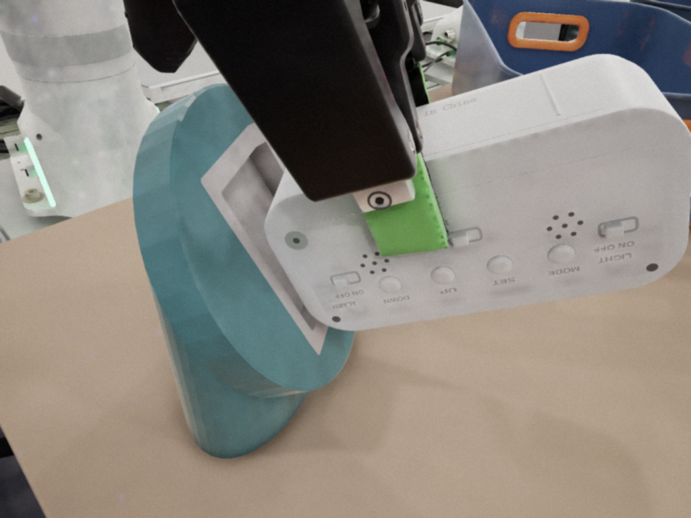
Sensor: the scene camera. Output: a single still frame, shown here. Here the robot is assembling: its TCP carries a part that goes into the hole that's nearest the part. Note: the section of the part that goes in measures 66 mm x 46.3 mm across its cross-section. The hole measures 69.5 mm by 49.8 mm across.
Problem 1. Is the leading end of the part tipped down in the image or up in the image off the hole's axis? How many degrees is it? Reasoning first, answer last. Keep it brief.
Leading end at x=298, y=243
50 mm back along its center line: x=413, y=217
If it were straight, that would be at x=408, y=206
The difference has a component of 12.1 px down in the image
At about 2.6 px/mm, that's 12.1 / 2.6 = 4.7 mm
Its rear end leans asin(4.7 / 50) = 5° that way, so its leading end points up in the image
=> 5 deg up
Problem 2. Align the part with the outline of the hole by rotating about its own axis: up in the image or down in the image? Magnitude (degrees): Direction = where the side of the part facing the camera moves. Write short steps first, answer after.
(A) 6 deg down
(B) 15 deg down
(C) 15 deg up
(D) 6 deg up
Across its leading end, its midline runs from x=273, y=198 to x=319, y=283
Matched to the hole, that would run from x=275, y=196 to x=318, y=286
So it's rolled about 6° down in the image
=> D
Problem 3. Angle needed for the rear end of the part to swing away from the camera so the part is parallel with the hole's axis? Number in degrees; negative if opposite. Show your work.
Leading end at x=298, y=243
50 mm back along its center line: x=413, y=217
If it were straight, that would be at x=408, y=206
The difference has a component of 1.7 px farther from the camera
At about 0.64 px/mm, that's 1.7 / 0.64 = 2.7 mm
Its rear end leans asin(2.7 / 50) = 3° that way, so its leading end points closer to the camera
=> -3
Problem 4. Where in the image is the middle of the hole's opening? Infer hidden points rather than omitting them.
x=287, y=233
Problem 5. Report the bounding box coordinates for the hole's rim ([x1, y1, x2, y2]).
[219, 137, 336, 333]
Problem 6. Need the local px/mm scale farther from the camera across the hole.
1.1
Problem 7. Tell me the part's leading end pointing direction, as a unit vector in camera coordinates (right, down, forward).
[-0.92, 0.19, 0.33]
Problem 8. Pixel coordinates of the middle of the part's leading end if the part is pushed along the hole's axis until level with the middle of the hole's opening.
x=293, y=245
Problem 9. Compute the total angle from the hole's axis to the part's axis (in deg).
6
